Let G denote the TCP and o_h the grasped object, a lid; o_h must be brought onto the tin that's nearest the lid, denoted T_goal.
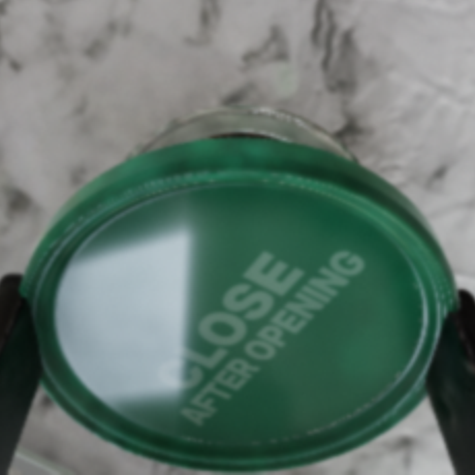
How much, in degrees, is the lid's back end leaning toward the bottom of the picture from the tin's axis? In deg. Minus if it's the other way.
27
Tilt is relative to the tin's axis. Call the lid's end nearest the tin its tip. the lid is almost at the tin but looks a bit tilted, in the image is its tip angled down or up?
its tip is angled up.
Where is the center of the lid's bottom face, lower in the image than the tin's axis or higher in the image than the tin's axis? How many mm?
3.9 mm lower
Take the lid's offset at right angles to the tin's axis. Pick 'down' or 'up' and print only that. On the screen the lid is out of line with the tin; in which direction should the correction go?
up
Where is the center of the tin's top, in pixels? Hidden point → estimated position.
(240, 254)
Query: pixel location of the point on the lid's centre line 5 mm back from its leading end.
(237, 339)
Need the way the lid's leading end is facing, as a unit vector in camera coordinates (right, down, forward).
[0.00, -0.50, 0.87]
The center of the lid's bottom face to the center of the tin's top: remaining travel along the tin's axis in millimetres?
Can't tell exactly from nearly end-on: roughly 34 to 51 mm. A look from the side would help.
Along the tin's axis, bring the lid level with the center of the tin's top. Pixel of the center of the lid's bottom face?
(240, 268)
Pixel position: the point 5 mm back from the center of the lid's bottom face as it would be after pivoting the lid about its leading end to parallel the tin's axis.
(237, 329)
